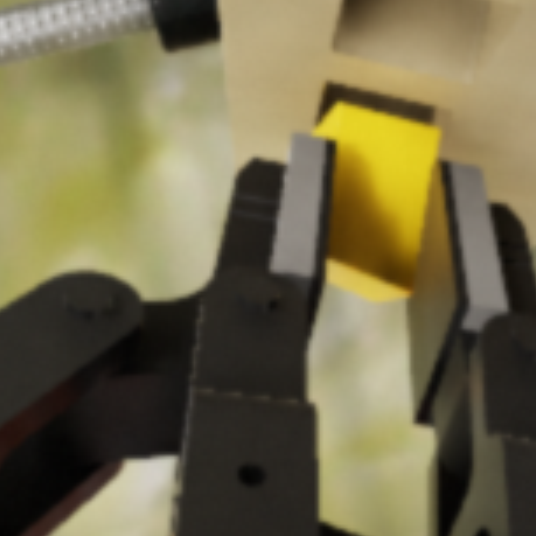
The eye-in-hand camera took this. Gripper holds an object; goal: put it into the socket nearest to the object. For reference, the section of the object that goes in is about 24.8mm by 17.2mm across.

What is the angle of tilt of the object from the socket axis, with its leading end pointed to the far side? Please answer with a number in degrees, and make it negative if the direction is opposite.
-2

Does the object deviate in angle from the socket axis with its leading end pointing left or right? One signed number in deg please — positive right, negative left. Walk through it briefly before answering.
Leading end at (373, 131)
20 mm back along its center line: (349, 247)
If it were straight, that would be at (347, 246)
The difference has a component of 1.5 px right
At about 6.1 px/mm, that's 1.5 / 6.1 = 0.2 mm
Its tail end leans asin(0.2 / 20) = 1° that way, so its leading end points left
Answer: -1

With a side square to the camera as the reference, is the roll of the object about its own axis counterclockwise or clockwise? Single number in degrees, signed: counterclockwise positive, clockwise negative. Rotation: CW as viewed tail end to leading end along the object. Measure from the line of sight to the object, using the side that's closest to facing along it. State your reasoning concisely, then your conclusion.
Across its leading end, its midline runs from (324, 118) to (420, 143)
Square to the camera, that would run from (323, 121) to (422, 141)
So it's rolled about 11° clockwise
Answer: -11

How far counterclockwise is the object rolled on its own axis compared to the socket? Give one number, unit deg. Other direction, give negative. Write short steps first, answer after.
Across its leading end, its midline runs from (324, 118) to (420, 143)
Matched to the socket, that would run from (323, 120) to (422, 142)
So it's rolled about 8° clockwise
Answer: -8

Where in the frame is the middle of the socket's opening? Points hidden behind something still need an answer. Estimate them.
(379, 121)

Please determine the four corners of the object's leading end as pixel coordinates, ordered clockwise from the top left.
(339, 100), (443, 127), (401, 157), (311, 134)

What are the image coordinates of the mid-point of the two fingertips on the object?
(371, 223)

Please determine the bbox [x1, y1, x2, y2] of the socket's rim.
[314, 80, 455, 156]

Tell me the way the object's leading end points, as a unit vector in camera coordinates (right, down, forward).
[0.20, -0.97, 0.14]

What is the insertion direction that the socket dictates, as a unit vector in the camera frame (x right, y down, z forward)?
[0.21, -0.96, 0.17]

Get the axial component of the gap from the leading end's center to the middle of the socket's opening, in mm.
2.4 mm

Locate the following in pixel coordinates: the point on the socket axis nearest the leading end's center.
(376, 134)

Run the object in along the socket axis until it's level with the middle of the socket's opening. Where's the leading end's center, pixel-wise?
(376, 118)
